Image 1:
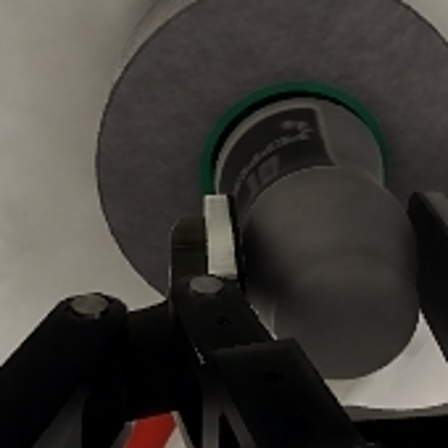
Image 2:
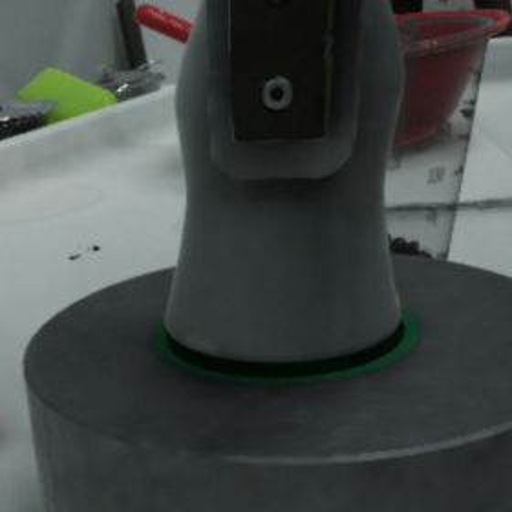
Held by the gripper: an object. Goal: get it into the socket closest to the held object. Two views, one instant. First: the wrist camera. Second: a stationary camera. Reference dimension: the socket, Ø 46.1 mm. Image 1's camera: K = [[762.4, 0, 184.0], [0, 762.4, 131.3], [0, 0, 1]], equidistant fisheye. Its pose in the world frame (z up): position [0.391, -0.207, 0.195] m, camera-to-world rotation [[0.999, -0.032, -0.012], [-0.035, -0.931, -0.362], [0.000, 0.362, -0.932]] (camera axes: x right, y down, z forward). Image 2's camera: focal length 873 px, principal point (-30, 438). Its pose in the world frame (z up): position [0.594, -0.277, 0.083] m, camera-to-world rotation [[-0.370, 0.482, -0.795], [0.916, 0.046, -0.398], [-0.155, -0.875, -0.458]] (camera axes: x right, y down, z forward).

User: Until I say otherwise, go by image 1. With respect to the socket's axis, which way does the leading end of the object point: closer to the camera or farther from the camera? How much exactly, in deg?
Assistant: 1 degree farther
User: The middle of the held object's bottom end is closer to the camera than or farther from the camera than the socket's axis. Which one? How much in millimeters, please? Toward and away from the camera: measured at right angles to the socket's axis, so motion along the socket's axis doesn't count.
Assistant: 0.6 mm farther
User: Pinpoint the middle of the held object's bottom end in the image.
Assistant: (299, 178)
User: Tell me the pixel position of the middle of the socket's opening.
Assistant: (295, 172)
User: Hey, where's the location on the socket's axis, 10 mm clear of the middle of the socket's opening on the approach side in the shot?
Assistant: (300, 188)
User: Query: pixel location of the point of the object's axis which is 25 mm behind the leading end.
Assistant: (314, 220)
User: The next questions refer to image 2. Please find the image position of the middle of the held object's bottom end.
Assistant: (277, 318)
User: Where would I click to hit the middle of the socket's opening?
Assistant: (280, 329)
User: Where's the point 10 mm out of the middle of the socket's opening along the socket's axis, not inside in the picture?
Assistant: (280, 283)
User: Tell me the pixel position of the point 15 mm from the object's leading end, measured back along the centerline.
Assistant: (280, 246)
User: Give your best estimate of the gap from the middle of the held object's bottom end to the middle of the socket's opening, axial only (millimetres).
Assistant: 2.9
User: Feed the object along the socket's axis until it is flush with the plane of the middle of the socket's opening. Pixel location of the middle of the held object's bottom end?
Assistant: (277, 331)
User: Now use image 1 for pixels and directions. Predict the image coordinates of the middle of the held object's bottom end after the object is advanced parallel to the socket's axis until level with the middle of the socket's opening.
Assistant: (297, 173)
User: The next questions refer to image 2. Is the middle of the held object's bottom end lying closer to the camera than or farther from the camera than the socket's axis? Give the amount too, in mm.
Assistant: 0.7 mm closer
